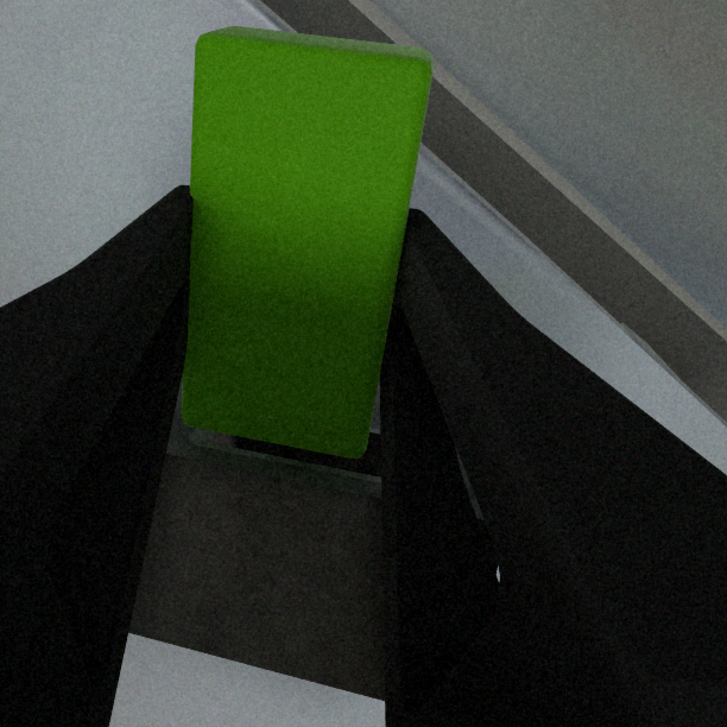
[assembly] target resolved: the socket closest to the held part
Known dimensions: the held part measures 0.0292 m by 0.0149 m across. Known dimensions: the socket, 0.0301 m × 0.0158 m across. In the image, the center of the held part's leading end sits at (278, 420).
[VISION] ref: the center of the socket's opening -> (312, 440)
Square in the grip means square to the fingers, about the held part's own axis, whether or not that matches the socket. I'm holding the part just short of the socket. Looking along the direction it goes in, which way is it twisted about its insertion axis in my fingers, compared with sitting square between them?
Clockwise

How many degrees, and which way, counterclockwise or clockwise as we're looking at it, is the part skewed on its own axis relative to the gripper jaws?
9 degrees clockwise

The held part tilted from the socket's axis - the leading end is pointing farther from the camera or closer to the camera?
farther

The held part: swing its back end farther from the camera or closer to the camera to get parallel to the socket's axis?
farther

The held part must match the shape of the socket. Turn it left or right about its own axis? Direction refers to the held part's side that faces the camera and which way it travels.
left

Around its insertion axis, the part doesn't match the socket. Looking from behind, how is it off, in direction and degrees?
Counter-clockwise by 4°

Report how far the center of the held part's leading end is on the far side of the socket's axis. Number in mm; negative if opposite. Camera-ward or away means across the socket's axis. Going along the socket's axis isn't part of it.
0.0

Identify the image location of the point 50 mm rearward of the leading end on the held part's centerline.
(312, 105)

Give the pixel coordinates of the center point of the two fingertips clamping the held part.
(296, 230)

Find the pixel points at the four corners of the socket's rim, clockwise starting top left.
(237, 406), (408, 439), (401, 481), (208, 442)

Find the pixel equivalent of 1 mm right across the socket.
6.2

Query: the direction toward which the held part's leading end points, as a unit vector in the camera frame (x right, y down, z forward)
[-0.09, 0.90, 0.43]

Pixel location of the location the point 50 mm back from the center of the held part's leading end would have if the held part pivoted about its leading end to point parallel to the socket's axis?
(313, 100)

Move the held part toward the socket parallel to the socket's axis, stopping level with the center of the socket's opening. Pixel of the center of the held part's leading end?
(276, 436)

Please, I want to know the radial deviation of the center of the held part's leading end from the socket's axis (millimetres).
5.8 mm
